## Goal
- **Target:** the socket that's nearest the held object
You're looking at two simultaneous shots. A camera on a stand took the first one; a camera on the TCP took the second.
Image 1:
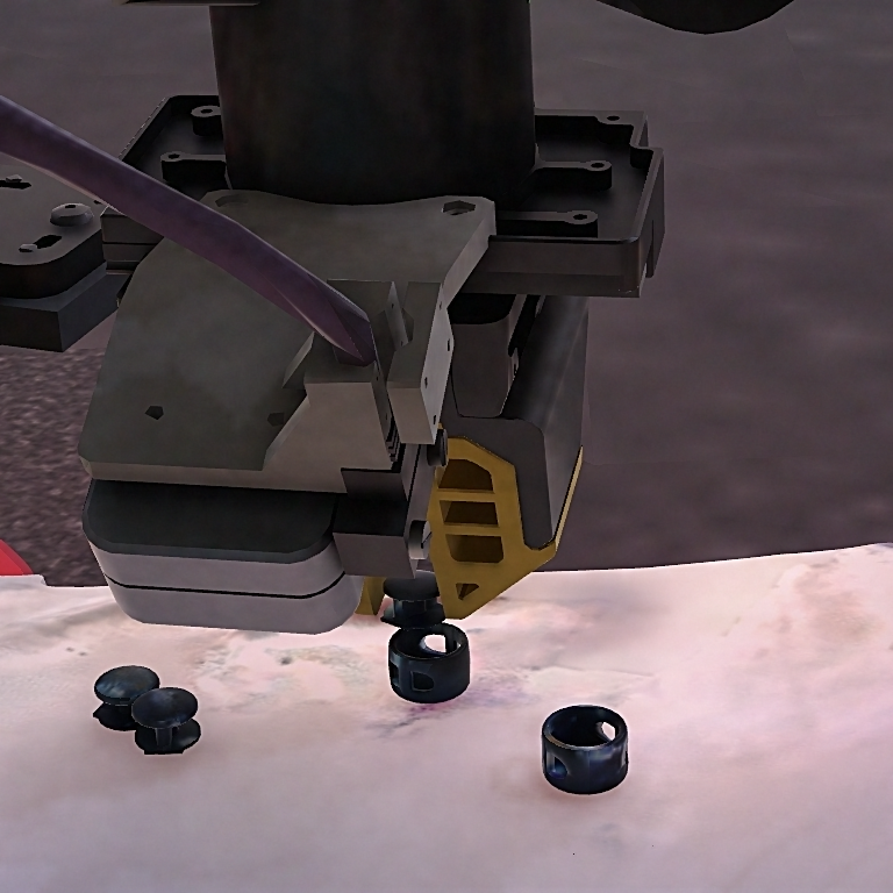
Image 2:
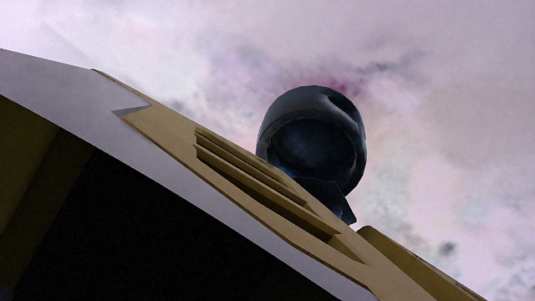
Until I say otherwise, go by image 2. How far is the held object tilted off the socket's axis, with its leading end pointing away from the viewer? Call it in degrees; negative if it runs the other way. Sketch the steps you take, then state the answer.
If it were straight, the held object would be seen about 33° from end-on
It's seen about 39° from end-on
Its back end leans 39 - 33 = 6° away from the viewer, so its leading end points toward the viewer
So: -6

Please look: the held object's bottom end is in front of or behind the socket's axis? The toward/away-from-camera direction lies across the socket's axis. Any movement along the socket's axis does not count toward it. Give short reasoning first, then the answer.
Image 2: leading end at (306, 211), socket at (310, 161)
Image 1: leading end at (415, 616), socket at (428, 640)
Let g be the gap along the axis, d the offset away from image 2's camera, and s the offset to the right in image 2
s ≈ 0.1 mm
In image 2 it looks 7.5 mm out along the axis: 0.48 g + 0.88 d = 7.5
In image 1 it looks 5.1 mm out along the axis: 0.86 g + 0.49 d - 0.15 s = 5.1
Solving: g = 1.6 mm, d = 7.7 mm
So: Behind
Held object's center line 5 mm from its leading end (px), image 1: (414, 593)
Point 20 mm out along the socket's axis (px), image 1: (423, 553)
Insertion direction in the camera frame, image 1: [0.04, 0.90, 0.44]
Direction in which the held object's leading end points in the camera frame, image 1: [0.02, 0.94, 0.34]
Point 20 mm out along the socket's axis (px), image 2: (302, 243)
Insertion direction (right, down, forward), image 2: [0.11, -0.46, 0.88]
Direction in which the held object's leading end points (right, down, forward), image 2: [0.16, -0.54, 0.82]
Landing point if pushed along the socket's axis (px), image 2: (306, 206)
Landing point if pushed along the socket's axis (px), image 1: (415, 622)
